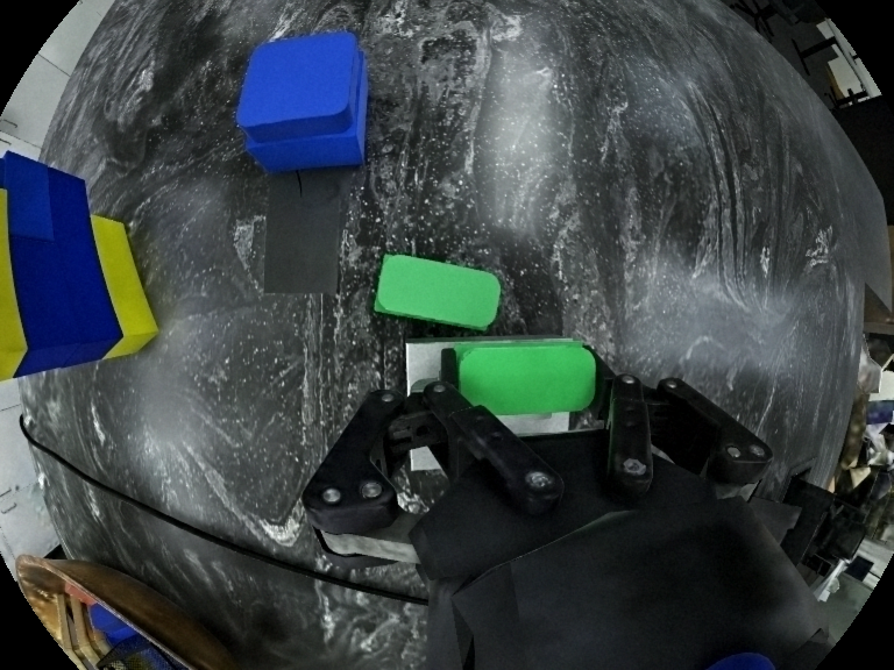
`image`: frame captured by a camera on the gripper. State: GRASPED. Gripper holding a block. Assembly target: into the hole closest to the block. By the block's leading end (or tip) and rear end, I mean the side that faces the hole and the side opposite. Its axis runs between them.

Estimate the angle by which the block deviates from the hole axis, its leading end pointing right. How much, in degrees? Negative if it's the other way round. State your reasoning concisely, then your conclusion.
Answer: Leading end at x=514, y=372
30 mm back along its center line: x=526, y=379
If it were straight, that would be at x=535, y=384
The difference has a component of 9.2 px left
At about 2.09 px/mm, that's 9.2 / 2.09 = 4.4 mm
Its rear end leans asin(4.4 / 30) = 8° that way, so its leading end points right
=> 8
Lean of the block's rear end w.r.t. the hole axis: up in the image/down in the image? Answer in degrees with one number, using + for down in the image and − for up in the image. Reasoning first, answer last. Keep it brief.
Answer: Leading end at x=514, y=372
30 mm back along its center line: x=526, y=379
If it were straight, that would be at x=535, y=384
The difference has a component of 5.7 px up in the image
At about 2.2 px/mm, that's 5.7 / 2.2 = 2.6 mm
Its rear end leans asin(2.6 / 30) = 5° that way, so its leading end points down in the image
=> -5
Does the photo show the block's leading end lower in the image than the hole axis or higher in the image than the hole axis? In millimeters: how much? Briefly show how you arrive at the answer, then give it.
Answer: Leading end at x=514, y=372, hole at x=499, y=395
Gap along the axis ≈ 7.3 mm
Pushed straight in, it lands at x=510, y=369
Its miss has a component of 25.6 px up in the image
Scale that way ≈ 1.77 px/mm
Offset = 25.6 / 1.77 = 14.5 mm
=> 14.5 mm higher
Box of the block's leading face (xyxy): [453, 341, 570, 403]
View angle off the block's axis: 12 degrees
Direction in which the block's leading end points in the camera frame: [0.02, 0.00, 1.00]
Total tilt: 10 degrees
